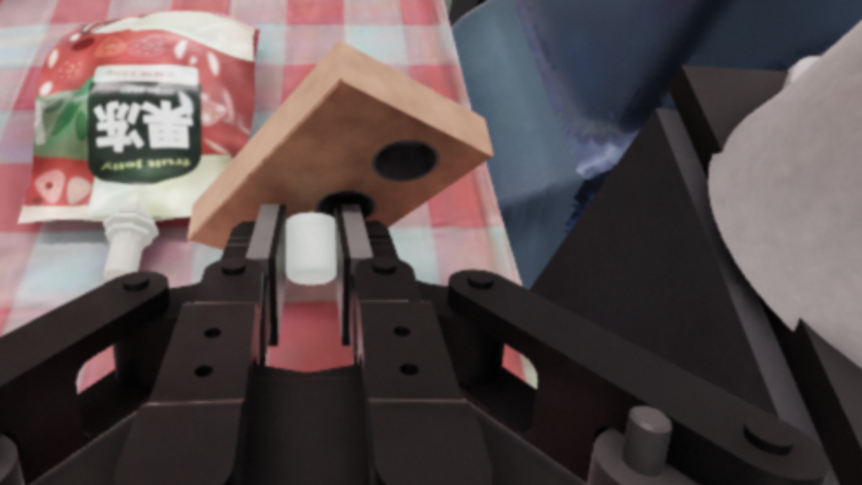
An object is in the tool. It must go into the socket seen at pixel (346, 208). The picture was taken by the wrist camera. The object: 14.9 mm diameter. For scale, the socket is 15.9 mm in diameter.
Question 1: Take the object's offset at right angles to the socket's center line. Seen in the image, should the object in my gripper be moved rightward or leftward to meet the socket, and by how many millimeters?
Rightward, 10.0 mm
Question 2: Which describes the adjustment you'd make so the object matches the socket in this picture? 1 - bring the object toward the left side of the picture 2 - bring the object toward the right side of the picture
2
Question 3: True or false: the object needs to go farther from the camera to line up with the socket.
True
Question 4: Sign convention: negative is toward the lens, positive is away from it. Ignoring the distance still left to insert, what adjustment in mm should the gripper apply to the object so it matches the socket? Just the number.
2.4
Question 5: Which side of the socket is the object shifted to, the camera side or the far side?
The camera side, 2.4 mm.
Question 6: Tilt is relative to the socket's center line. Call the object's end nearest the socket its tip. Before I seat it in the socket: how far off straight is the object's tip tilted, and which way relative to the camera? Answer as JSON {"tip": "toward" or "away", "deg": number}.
{"tip": "toward", "deg": 8}
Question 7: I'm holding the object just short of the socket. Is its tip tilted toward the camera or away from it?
Toward the camera.
